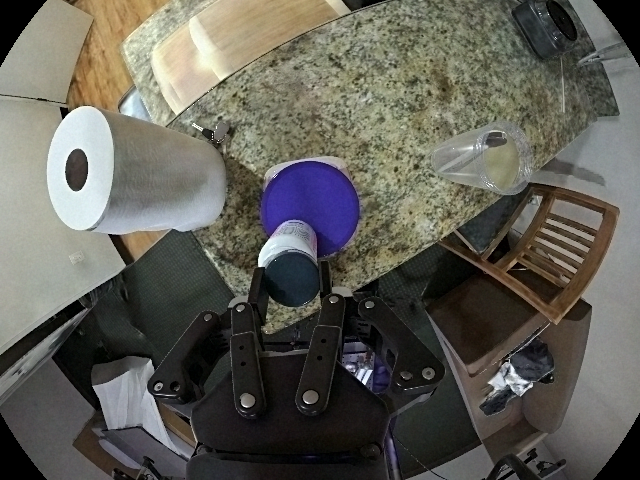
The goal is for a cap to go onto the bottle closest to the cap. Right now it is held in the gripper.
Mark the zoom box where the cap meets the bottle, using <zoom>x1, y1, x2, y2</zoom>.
<zoom>240, 200, 360, 320</zoom>
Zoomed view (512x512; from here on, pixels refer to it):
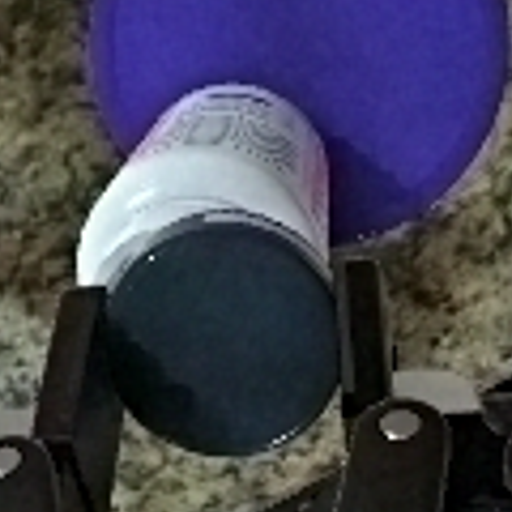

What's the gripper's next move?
Tilt the cap's rear end 3° away from the camera, pivoting on its leading end. Move the cap 7.3 mm left and 6.8 mm away from the camera. Then slide it straight on.
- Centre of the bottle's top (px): [184, 321]
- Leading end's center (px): [228, 320]
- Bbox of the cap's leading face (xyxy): [114, 208, 344, 425]
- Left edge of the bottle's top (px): [86, 292]
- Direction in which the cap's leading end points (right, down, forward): [-0.02, -0.20, 0.98]
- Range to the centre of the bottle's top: 19.2 cm
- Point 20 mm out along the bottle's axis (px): [169, 368]
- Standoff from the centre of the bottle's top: 10.1 mm
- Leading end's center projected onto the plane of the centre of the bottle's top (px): [233, 298]
